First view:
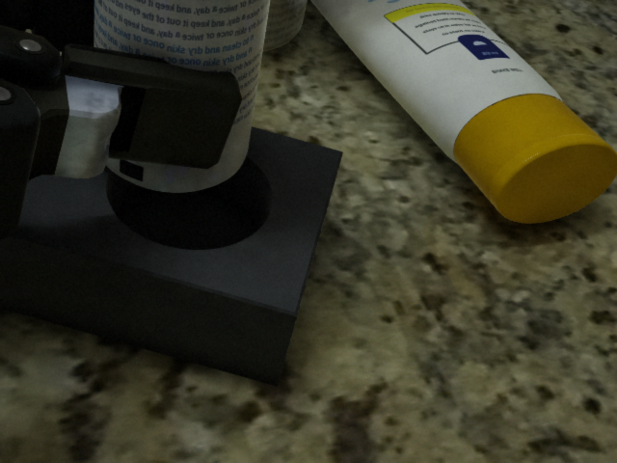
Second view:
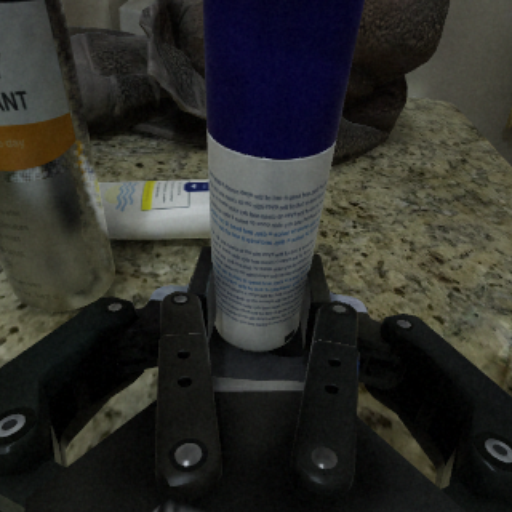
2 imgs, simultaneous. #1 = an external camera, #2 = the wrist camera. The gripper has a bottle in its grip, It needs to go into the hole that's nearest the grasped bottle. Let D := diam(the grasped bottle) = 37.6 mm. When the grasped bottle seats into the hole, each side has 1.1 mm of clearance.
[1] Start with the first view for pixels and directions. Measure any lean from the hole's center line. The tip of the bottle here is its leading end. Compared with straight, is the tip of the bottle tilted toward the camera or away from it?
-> The tip is tilted 3.0° toward the camera.
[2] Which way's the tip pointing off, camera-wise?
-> Toward the camera.
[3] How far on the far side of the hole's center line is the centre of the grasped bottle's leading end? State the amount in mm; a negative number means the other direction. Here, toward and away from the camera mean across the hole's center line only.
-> 12.3
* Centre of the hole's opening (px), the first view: [190, 189]
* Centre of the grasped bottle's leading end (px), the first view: [171, 150]
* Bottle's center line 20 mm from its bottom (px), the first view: [176, 82]
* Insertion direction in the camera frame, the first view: [-0.18, 0.70, 0.69]
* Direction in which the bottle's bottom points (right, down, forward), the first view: [-0.16, 0.74, 0.66]
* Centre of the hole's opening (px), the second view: [285, 322]
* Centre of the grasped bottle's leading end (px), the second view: [256, 321]
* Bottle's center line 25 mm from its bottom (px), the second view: [259, 279]
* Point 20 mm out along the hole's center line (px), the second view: [293, 290]
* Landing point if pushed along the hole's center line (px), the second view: [255, 323]
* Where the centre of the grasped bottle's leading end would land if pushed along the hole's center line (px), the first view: [170, 153]
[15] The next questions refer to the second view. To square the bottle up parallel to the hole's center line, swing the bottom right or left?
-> Left
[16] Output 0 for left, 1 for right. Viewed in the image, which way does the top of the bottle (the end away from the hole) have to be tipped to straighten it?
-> 1
